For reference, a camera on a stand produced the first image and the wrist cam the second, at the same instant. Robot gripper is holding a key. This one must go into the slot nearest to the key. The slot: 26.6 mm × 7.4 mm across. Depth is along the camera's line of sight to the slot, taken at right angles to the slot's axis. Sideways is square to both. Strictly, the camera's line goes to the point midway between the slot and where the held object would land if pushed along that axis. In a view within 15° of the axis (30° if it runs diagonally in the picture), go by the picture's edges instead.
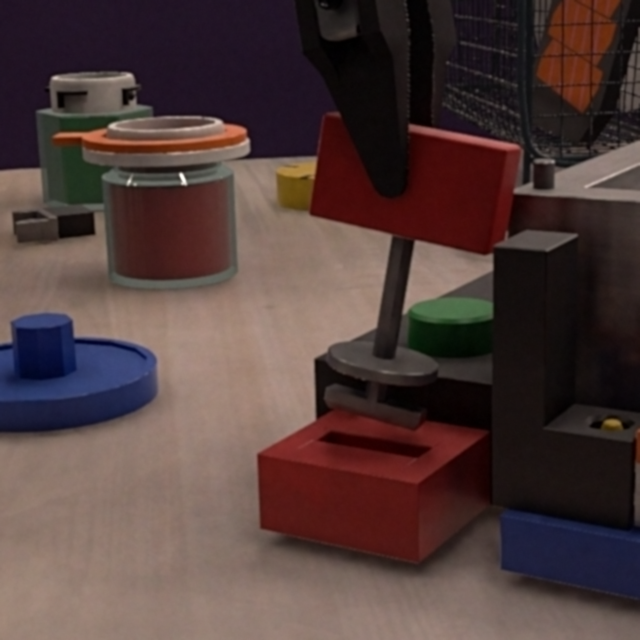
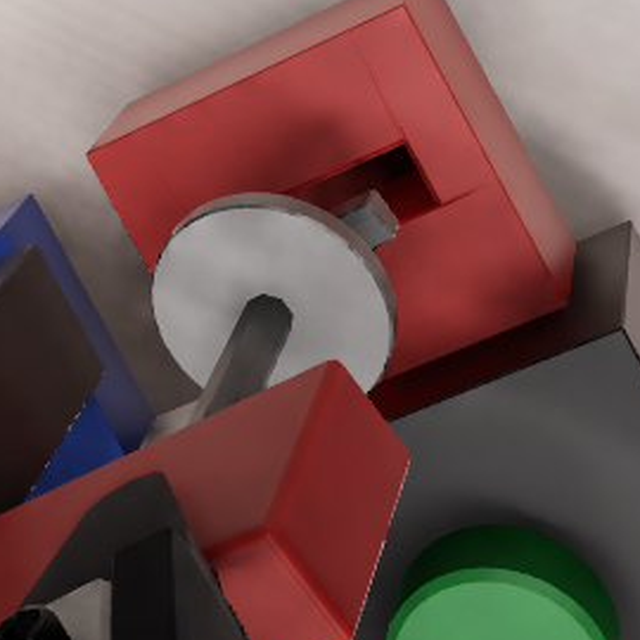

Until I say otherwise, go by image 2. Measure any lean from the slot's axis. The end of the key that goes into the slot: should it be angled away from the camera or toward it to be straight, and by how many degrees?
Away from the camera, 10°

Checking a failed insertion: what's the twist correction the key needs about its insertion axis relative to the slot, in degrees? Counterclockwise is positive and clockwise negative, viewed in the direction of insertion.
-6°

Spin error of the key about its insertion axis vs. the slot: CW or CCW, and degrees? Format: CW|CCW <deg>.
CCW 6

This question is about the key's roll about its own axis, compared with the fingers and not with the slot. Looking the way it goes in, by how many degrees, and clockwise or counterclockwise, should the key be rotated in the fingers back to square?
It should be rotated 7° clockwise back to square.
